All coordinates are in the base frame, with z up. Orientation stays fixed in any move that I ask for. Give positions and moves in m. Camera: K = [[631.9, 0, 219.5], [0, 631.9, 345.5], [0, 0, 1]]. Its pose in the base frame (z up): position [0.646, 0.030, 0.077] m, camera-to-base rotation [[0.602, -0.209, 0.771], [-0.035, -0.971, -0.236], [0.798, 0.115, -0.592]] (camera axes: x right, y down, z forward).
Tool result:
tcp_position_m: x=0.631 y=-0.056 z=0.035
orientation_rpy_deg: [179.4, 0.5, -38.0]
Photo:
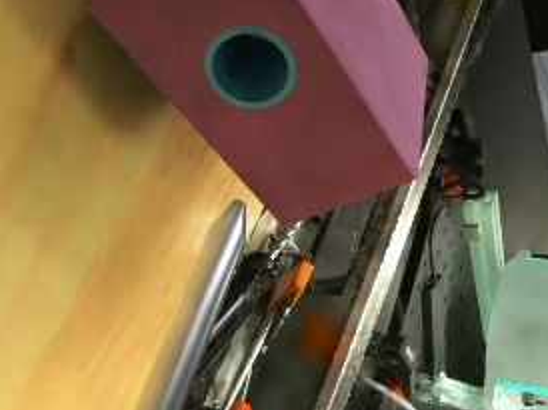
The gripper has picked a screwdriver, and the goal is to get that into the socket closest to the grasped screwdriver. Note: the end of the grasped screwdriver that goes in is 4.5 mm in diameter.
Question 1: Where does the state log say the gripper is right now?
x=0.631 y=-0.056 z=0.035
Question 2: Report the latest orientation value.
[179.4, 0.5, -38.0]
